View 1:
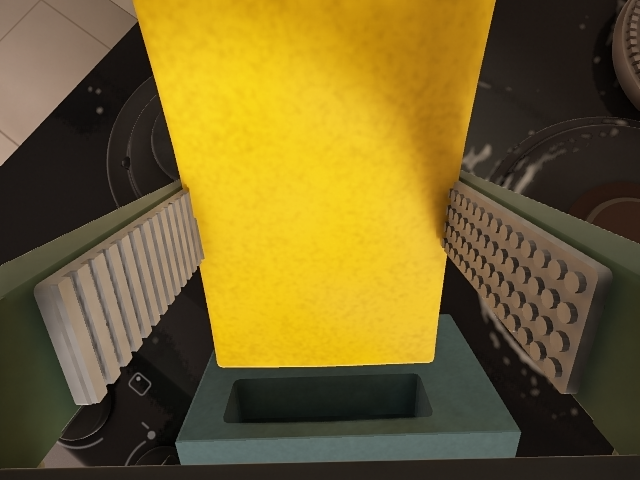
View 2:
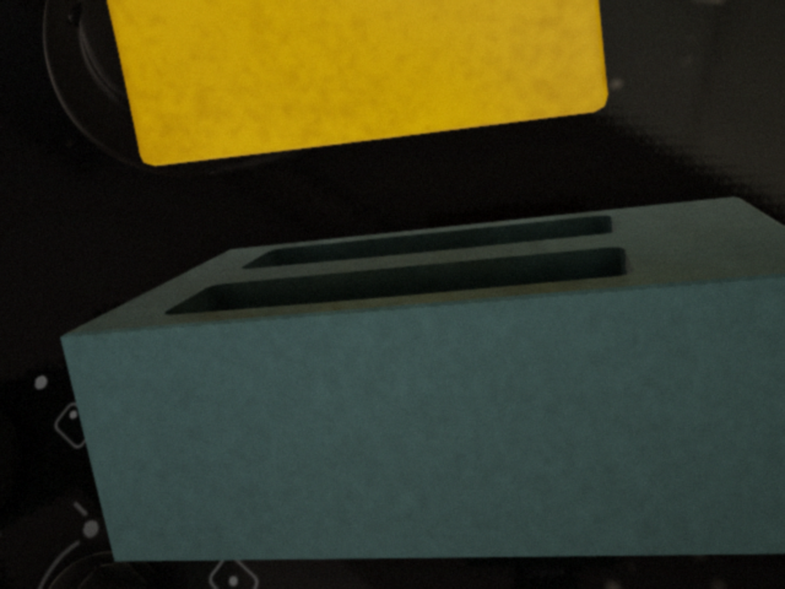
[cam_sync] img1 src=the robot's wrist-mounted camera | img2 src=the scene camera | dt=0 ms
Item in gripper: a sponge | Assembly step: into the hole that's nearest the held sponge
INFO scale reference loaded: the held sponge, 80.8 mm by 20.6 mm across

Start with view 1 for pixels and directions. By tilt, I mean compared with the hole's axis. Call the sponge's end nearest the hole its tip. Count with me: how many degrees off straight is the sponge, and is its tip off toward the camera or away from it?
6 degrees, away from the camera.

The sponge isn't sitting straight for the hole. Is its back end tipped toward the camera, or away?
Toward

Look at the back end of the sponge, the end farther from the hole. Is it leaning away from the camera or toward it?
Toward it

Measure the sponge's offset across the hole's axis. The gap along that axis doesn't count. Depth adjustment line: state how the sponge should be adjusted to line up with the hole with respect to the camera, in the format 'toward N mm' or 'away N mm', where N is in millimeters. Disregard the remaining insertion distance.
away 2 mm
